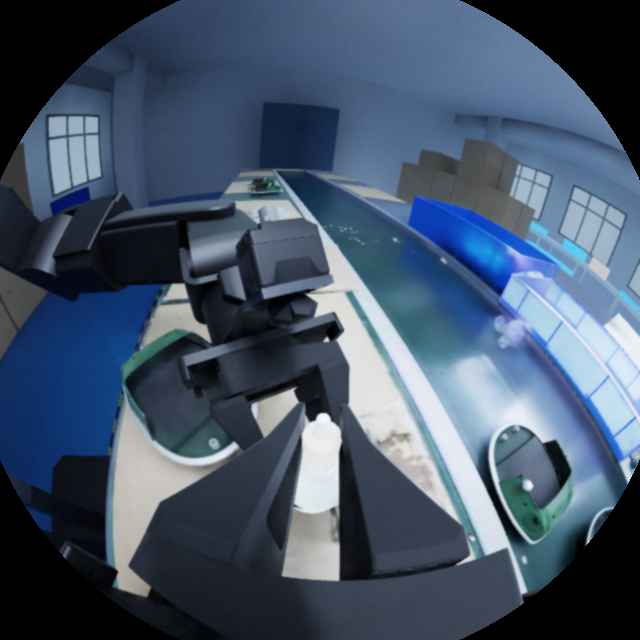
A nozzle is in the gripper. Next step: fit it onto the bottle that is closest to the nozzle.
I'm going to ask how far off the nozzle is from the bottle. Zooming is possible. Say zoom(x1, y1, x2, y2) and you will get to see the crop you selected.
zoom(280, 410, 380, 510)
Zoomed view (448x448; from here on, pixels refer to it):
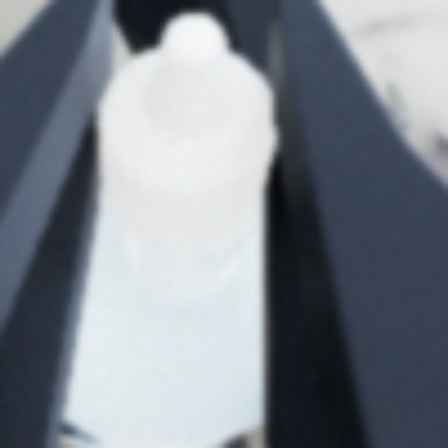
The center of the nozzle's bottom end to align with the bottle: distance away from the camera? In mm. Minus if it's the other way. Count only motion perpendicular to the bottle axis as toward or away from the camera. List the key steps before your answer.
Leading end at (183, 181), bottle at (196, 214)
Gap along the axis ≈ 1.9 mm
Pushed straight on, it lands at (181, 187)
Its miss has a component of 21.0 px farther from the camera
Scale that way ≈ 8.6 px/mm
Offset = 21.0 / 8.6 = 2.4 mm
Answer: -2.4
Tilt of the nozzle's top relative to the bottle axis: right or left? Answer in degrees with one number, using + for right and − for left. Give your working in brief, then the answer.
Leading end at (183, 181)
30 mm back along its center line: (183, 62)
If it were straight, that would be at (222, 63)
The difference has a component of 37.2 px left
At about 12.3 px/mm, that's 37.2 / 12.3 = 3.0 mm
Its top leans asin(3.0 / 30) = 6° that way, so its leading end points right
Answer: -6
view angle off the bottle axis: 19 degrees
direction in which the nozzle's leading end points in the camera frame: [0.00, 0.77, 0.64]
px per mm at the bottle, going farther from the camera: 8.7
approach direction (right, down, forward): [-0.10, 0.77, 0.64]
